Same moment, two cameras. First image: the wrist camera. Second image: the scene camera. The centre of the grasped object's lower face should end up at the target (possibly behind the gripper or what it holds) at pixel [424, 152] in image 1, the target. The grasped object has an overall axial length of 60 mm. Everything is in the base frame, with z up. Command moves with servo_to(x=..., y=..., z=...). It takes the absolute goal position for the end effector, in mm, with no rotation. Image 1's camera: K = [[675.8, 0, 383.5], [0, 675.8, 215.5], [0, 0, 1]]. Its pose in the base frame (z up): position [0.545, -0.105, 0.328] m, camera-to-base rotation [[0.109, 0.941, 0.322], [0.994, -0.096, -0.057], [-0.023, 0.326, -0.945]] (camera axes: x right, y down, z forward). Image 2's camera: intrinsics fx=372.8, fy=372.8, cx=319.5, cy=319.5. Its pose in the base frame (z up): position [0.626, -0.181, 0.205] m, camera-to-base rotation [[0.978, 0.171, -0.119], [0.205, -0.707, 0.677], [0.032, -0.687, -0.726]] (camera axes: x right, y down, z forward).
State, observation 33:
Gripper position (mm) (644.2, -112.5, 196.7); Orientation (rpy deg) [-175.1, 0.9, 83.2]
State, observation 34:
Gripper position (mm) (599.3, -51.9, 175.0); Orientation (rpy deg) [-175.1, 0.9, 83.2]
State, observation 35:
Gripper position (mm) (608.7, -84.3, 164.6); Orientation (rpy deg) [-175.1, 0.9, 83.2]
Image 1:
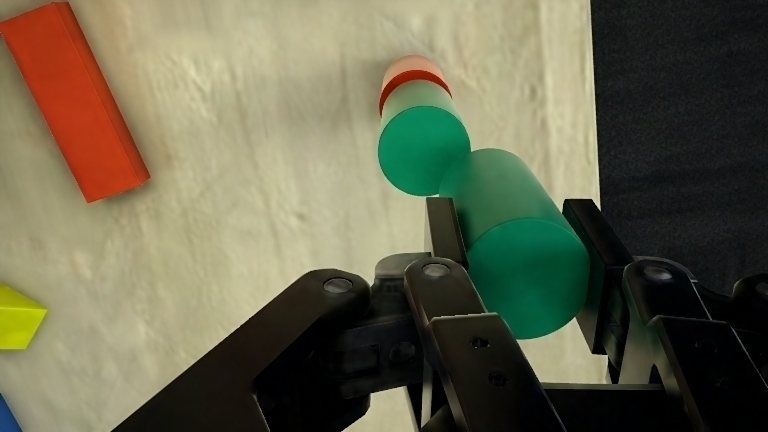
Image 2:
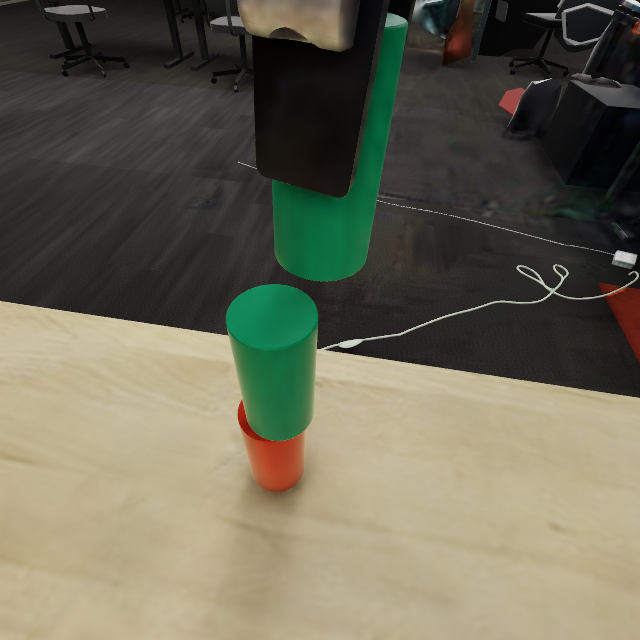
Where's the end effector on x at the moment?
608.7 mm
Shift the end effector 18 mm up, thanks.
servo_to(x=608.7, y=-84.3, z=182.6)
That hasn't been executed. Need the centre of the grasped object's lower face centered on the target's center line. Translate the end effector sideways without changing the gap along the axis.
servo_to(x=597.0, y=-101.8, z=164.6)
